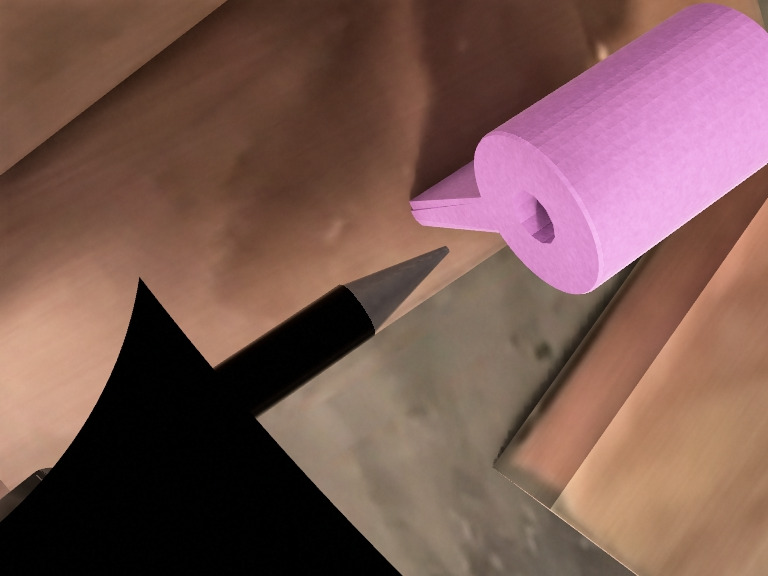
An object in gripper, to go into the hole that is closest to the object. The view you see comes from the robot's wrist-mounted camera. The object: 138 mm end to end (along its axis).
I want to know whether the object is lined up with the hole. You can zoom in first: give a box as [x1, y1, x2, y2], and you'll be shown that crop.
[240, 20, 650, 430]
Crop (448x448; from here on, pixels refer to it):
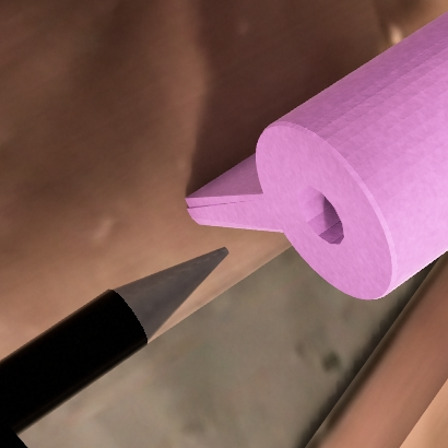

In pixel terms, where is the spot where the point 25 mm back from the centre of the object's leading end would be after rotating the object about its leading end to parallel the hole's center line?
[45, 371]

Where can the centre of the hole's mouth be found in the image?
[320, 215]

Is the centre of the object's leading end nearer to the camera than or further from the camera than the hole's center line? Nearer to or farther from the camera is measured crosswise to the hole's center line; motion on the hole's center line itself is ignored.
Nearer

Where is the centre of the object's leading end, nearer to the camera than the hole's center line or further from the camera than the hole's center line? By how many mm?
Nearer, 10 mm

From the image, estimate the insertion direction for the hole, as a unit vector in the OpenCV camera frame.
[0.80, -0.54, 0.26]

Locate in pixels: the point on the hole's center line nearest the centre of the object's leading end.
[217, 285]

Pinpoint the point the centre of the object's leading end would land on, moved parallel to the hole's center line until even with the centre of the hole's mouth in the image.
[337, 175]

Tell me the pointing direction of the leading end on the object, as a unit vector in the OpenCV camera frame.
[0.80, -0.54, 0.25]

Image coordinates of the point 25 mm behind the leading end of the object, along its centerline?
[46, 372]

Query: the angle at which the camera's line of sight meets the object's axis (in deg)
71 degrees

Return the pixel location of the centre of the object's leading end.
[226, 250]

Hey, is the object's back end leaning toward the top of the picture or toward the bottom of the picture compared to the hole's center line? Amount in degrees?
0 degrees

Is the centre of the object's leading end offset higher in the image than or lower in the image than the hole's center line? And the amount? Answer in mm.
Higher, 3 mm

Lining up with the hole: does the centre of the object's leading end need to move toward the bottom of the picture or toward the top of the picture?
Down
